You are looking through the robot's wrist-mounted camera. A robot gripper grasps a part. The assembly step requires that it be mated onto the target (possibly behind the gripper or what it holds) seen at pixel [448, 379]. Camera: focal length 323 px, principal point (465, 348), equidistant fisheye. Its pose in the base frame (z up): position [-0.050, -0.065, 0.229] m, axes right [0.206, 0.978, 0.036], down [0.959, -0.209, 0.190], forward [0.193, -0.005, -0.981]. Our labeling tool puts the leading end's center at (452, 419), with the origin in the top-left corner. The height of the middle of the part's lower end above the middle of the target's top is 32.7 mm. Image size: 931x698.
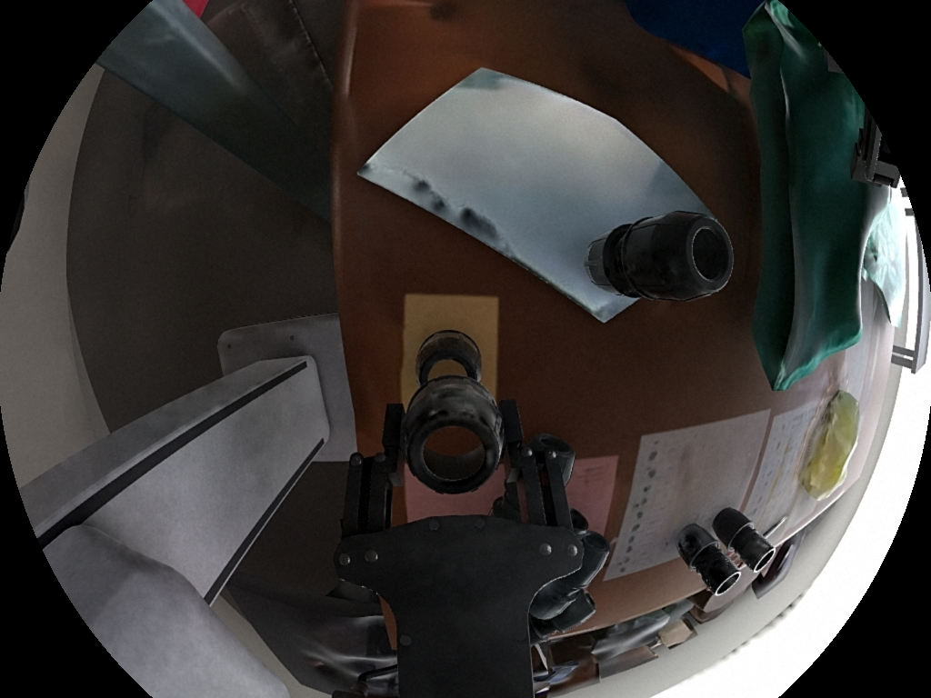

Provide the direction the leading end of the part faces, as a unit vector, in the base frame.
[0.10, -0.03, -0.99]
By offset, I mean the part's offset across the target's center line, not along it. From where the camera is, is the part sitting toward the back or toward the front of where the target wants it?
back
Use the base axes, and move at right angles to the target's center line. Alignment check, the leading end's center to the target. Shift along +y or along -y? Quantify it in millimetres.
0.1 mm -y
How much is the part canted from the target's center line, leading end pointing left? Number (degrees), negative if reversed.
0.3
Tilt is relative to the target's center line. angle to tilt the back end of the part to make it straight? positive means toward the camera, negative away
-6.2°
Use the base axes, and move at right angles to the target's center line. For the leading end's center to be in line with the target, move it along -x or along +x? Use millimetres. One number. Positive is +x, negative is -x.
-12.3
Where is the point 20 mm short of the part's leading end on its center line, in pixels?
(452, 433)
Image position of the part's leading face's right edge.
(498, 420)
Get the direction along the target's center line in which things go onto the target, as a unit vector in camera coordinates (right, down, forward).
[-0.04, -0.19, 0.98]
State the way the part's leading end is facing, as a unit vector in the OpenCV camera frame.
[-0.04, -0.08, 1.00]
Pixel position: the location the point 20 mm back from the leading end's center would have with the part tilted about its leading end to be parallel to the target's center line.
(452, 437)
